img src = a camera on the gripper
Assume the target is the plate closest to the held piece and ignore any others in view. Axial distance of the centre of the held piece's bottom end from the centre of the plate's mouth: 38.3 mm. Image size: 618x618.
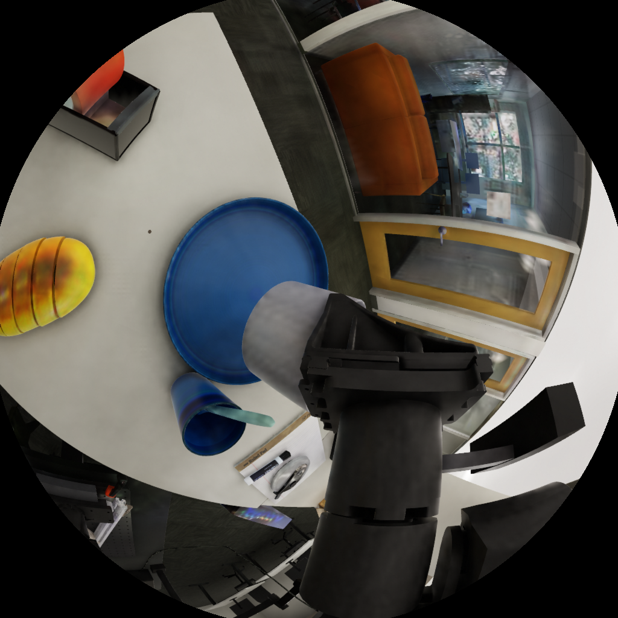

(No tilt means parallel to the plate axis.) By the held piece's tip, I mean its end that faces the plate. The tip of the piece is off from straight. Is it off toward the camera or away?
toward

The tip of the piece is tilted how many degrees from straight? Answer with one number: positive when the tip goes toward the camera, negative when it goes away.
+15°
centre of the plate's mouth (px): (263, 297)
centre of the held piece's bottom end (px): (277, 328)
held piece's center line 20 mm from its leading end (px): (291, 335)
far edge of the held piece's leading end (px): (298, 335)
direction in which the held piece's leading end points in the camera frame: [-0.83, -0.32, 0.46]
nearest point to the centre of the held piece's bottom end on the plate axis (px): (282, 303)
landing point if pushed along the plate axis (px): (259, 319)
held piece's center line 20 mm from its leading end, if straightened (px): (288, 334)
